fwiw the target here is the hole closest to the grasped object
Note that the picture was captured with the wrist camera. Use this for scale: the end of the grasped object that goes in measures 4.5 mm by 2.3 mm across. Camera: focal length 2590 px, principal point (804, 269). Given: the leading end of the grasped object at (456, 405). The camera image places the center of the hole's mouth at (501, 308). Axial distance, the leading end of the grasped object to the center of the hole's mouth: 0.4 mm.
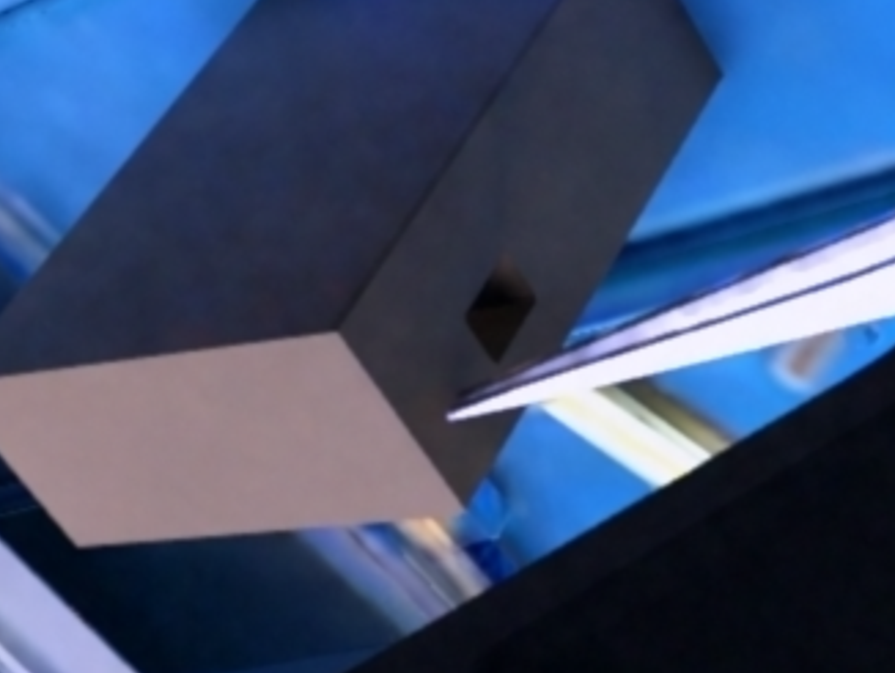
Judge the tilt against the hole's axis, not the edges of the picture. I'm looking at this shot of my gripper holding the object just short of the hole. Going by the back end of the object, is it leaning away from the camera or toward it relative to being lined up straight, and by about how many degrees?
Toward the camera, 2.8°
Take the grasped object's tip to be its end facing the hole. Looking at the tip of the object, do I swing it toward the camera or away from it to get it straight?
Toward
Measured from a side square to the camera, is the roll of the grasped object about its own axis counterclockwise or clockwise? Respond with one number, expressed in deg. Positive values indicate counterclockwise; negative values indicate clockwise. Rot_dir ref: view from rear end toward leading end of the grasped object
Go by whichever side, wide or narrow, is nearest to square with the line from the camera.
30.3
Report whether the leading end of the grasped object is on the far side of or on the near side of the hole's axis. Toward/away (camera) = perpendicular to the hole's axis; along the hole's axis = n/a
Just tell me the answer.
Near side
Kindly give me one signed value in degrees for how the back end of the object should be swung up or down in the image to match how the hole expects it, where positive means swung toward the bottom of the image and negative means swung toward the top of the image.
+8.9°
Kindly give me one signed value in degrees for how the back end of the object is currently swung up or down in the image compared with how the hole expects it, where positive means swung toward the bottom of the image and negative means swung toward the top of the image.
-8.9°
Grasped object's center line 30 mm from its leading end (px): (845, 277)
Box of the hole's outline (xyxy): [462, 249, 538, 367]
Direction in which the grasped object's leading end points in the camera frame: [-0.78, 0.26, 0.57]
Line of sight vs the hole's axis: 50.6 degrees
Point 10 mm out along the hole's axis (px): (628, 291)
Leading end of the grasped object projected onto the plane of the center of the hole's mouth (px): (451, 405)
